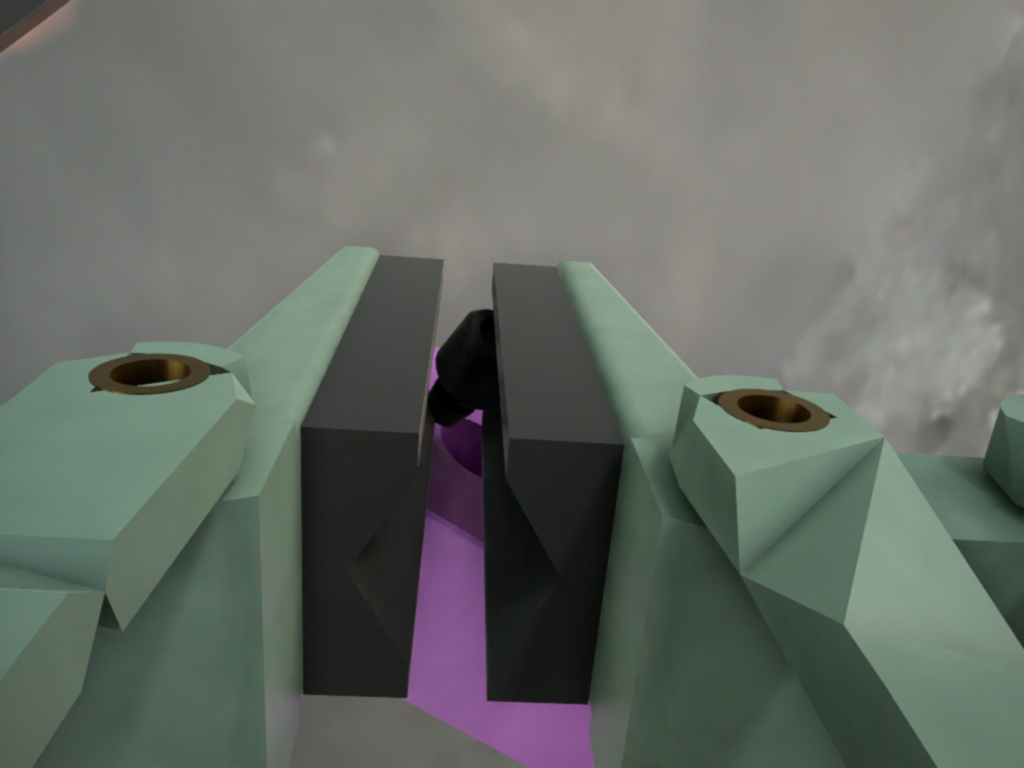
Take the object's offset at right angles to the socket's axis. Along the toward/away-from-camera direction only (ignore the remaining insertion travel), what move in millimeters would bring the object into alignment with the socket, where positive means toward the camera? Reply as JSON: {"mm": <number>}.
{"mm": -3.9}

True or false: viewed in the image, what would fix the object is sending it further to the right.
True

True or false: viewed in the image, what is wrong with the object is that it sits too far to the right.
False

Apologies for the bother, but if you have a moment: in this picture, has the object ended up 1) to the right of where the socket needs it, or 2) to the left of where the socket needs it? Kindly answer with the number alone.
2

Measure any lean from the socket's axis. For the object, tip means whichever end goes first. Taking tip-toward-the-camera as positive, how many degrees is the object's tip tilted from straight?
-9 degrees
